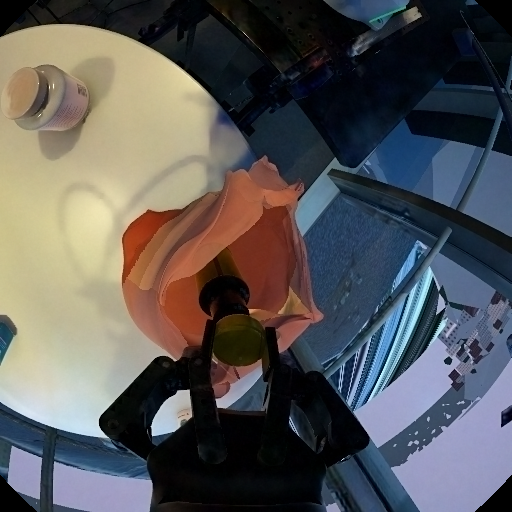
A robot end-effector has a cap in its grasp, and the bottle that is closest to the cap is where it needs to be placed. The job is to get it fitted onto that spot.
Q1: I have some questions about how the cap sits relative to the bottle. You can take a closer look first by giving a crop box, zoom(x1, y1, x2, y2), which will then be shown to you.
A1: zoom(190, 250, 300, 360)
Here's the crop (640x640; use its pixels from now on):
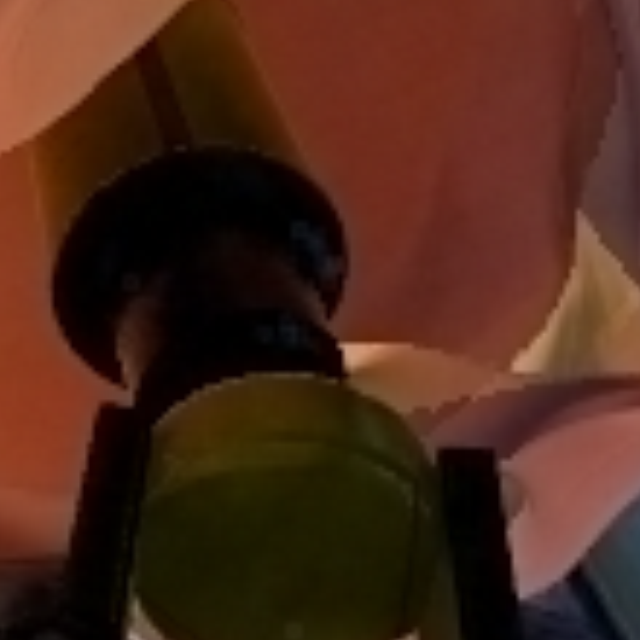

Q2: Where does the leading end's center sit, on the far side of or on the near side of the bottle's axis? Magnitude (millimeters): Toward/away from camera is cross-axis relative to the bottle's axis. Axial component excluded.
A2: near side, 4.4 mm

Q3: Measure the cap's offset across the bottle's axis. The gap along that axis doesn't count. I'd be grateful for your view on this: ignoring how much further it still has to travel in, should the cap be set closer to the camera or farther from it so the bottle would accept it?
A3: farther

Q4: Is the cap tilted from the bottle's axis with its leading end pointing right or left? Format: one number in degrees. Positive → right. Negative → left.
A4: 13

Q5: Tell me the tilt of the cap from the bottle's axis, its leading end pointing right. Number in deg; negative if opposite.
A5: 13

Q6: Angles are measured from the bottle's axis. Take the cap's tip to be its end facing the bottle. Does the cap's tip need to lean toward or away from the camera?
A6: It needs to lean toward the camera.

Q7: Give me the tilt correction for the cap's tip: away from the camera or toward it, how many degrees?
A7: Toward the camera, 10°
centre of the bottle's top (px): x=242, y=394
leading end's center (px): x=284, y=492
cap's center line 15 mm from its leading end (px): x=284, y=569
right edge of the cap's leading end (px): x=430, y=462
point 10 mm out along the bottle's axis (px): x=258, y=440
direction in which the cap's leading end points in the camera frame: [-0.06, -0.36, 0.93]
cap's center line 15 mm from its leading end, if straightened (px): x=315, y=576
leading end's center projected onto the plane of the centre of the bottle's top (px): x=240, y=372
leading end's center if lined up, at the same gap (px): x=285, y=514
